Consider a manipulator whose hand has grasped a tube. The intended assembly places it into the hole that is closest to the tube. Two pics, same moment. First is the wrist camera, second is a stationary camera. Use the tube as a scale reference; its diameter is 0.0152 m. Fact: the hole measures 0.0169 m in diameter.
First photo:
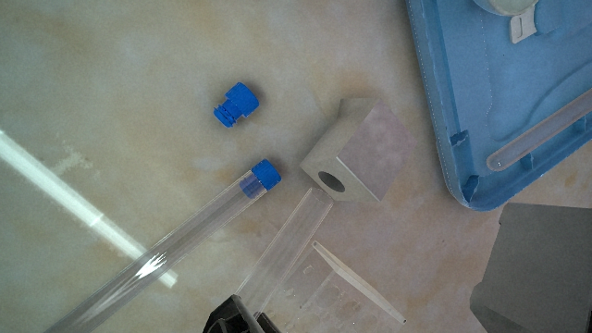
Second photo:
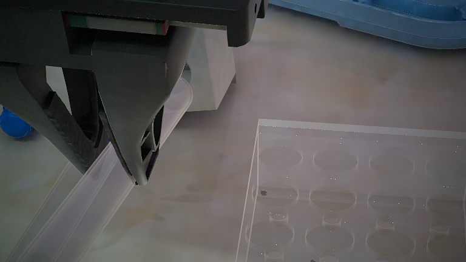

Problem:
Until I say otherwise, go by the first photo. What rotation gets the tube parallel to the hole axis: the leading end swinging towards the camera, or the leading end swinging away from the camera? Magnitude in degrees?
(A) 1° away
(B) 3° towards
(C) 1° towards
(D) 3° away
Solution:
B

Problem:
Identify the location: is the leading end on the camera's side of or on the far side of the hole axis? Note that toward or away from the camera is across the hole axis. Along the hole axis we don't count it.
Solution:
Far side

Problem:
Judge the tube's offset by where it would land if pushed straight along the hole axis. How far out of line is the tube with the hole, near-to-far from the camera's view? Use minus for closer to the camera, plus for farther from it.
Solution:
+5.8 mm

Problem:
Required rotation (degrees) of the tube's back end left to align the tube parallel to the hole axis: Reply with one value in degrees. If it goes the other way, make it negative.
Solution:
1
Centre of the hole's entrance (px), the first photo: [331, 182]
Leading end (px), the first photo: [321, 196]
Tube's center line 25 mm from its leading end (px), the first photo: [295, 234]
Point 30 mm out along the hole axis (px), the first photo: [298, 227]
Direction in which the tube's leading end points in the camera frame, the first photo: [0.57, -0.73, 0.39]
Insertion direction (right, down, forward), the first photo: [0.59, -0.73, 0.34]
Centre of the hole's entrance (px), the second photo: [169, 73]
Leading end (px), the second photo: [173, 93]
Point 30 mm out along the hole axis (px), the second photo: [150, 104]
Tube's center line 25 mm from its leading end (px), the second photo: [156, 116]
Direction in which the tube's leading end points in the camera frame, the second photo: [0.19, -0.36, 0.91]
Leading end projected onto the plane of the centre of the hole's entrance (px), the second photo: [178, 85]
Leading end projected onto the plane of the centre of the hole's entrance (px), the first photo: [329, 185]

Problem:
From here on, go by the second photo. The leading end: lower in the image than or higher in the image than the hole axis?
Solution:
Lower

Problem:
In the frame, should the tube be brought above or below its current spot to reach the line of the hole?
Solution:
Above
